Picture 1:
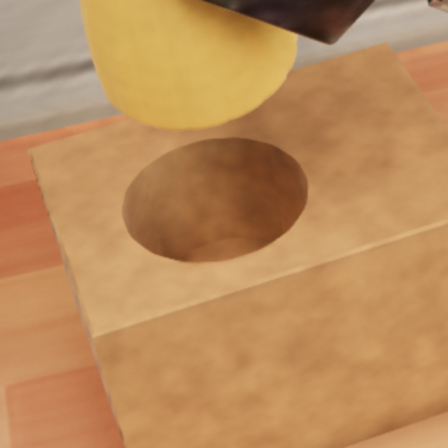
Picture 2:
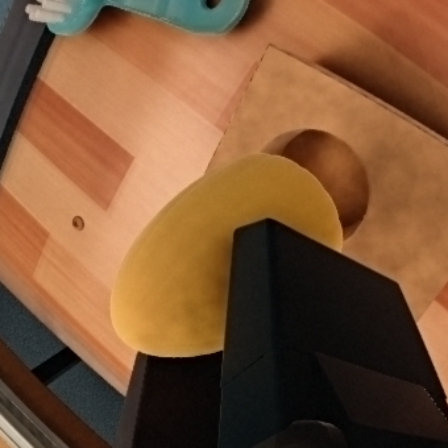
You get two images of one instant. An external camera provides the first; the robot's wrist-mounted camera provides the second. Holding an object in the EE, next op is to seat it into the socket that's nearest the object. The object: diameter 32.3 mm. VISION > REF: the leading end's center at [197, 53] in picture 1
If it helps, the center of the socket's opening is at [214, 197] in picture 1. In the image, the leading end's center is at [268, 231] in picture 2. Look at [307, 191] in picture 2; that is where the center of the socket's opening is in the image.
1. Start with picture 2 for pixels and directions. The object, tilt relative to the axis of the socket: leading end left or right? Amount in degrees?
Right, 10°
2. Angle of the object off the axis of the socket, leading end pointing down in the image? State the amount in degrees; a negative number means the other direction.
-6
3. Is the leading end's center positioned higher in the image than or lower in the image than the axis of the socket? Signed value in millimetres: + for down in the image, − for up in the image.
3.2
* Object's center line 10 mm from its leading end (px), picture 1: [184, 9]
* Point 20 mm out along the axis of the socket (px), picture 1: [196, 107]
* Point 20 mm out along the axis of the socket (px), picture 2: [286, 204]
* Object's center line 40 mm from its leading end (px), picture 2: [135, 319]
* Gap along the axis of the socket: 32.3 mm
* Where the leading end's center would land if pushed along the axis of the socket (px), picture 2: [306, 203]
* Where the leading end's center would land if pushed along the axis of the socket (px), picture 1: [227, 204]
